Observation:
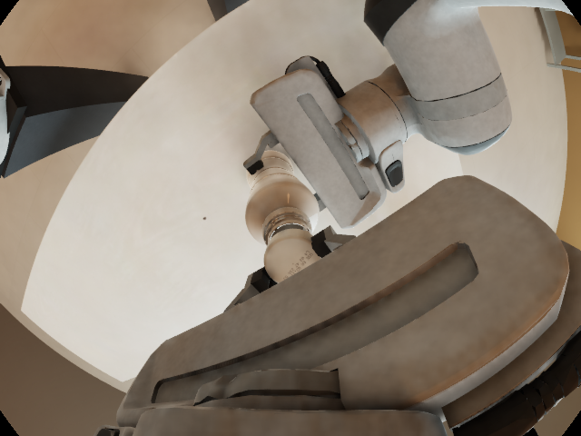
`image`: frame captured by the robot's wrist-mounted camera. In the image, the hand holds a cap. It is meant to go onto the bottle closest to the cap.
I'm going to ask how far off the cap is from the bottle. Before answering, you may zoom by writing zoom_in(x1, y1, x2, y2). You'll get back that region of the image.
zoom_in(240, 190, 350, 300)
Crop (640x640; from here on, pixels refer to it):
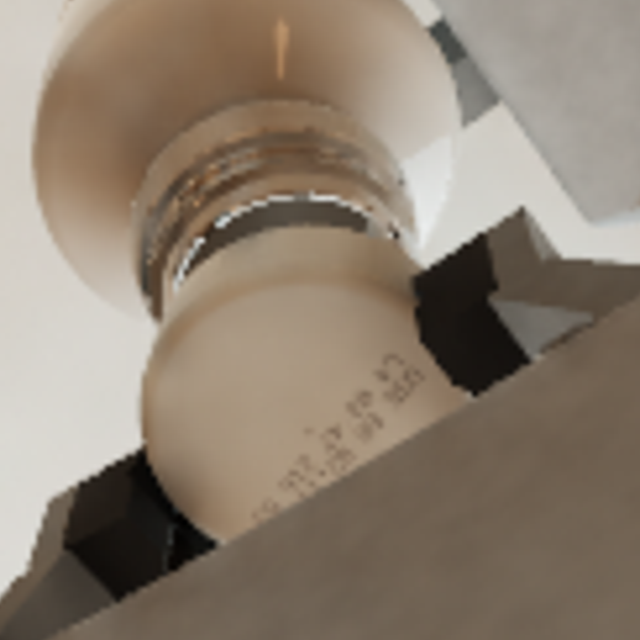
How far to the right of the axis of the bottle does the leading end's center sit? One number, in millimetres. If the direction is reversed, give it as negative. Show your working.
Leading end at (313, 378), bottle at (292, 301)
Gap along the axis ≈ 17.2 mm
Pushed straight on, it lands at (289, 299)
Its miss has a component of 2.0 px to the left
Scale that way ≈ 7.77 px/mm
Offset = 2.0 / 7.77 = 0.3 mm
Answer: -0.3
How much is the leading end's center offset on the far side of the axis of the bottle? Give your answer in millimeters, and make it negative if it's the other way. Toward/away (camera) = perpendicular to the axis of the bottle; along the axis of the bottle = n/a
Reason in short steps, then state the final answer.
Leading end at (313, 378), bottle at (292, 301)
Gap along the axis ≈ 17.2 mm
Pushed straight on, it lands at (289, 299)
Its miss has a component of 2.9 px nearer to the camera
Scale that way ≈ 6.43 px/mm
Offset = 2.9 / 6.43 = 0.5 mm
Answer: -0.5
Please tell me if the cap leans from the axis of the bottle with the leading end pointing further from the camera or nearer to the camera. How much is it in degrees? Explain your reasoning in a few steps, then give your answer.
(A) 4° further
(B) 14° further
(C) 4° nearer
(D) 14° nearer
Leading end at (313, 378)
10 mm back along its center line: (308, 417)
If it were straight, that would be at (328, 431)
The difference has a component of 16.5 px nearer to the camera
At about 6.85 px/mm, that's 16.5 / 6.85 = 2.4 mm
Its back end leans asin(2.4 / 10) = 14° that way, so its leading end points further from the camera
Answer: B
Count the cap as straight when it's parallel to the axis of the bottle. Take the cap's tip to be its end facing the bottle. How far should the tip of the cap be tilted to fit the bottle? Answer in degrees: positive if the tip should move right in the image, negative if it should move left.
-10°
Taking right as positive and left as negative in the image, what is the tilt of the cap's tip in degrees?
10°
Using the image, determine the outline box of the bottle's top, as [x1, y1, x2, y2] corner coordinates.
[163, 186, 417, 405]
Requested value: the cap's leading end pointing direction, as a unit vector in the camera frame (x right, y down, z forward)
[0.07, -0.29, 0.95]
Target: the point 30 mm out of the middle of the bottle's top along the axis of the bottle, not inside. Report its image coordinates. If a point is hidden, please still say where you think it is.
(336, 449)
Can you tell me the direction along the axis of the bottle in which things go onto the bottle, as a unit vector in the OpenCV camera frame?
[-0.16, -0.46, 0.87]
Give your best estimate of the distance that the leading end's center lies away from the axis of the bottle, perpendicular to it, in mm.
0.5
